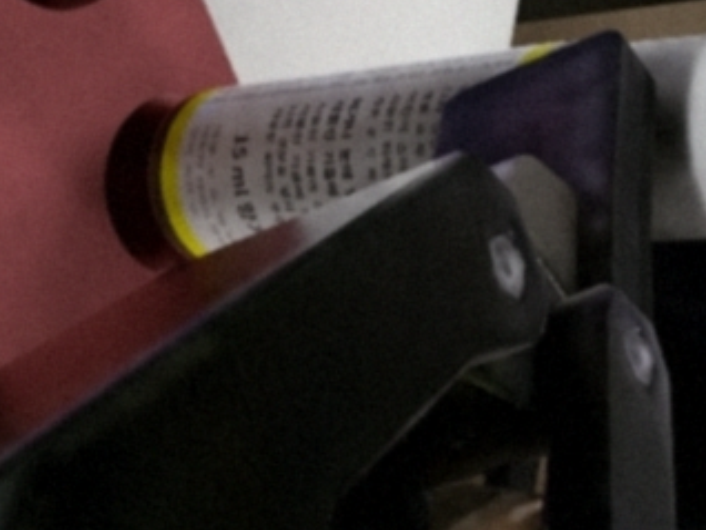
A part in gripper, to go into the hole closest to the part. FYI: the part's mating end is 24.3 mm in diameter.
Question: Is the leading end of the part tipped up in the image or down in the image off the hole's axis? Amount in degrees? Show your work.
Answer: Leading end at (209, 178)
50 mm back along its center line: (516, 155)
If it were straight, that would be at (514, 158)
The difference has a component of 2.8 px up in the image
At about 8.75 px/mm, that's 2.8 / 8.75 = 0.3 mm
Its tail end leans asin(0.3 / 50) = 0° that way
So: 0 degrees
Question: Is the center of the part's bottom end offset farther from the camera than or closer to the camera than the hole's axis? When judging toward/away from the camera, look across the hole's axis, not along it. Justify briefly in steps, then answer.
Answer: Leading end at (209, 178), hole at (176, 184)
Gap along the axis ≈ 12.0 mm
Pushed straight in, it lands at (149, 182)
Its miss has a component of 26.3 px closer to the camera
Scale that way ≈ 5.4 px/mm
Offset = 26.3 / 5.4 = 4.9 mm
So: Closer
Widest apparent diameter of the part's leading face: 175 px
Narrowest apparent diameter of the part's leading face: 128 px
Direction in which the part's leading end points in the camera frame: [-0.79, 0.08, 0.60]
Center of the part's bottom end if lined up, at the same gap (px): (236, 180)
